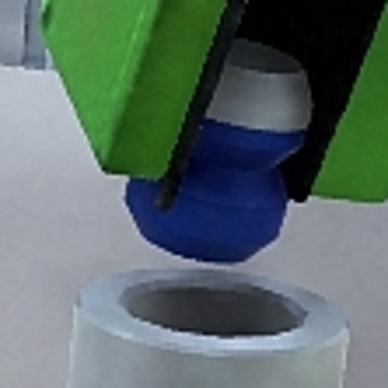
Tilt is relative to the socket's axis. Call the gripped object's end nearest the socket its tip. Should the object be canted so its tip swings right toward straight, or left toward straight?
Right

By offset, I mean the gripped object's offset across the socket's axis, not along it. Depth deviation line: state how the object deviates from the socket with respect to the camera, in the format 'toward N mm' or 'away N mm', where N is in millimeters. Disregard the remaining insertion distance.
away 4.8 mm

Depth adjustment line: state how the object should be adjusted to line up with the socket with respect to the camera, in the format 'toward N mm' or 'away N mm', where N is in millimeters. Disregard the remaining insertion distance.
toward 4.8 mm

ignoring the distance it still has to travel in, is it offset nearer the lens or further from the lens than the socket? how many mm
further from the lens, 4.8 mm

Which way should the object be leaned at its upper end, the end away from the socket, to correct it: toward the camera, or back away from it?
Back away from it

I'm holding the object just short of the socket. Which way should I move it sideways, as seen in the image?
Right.

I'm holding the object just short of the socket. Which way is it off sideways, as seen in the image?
Left.
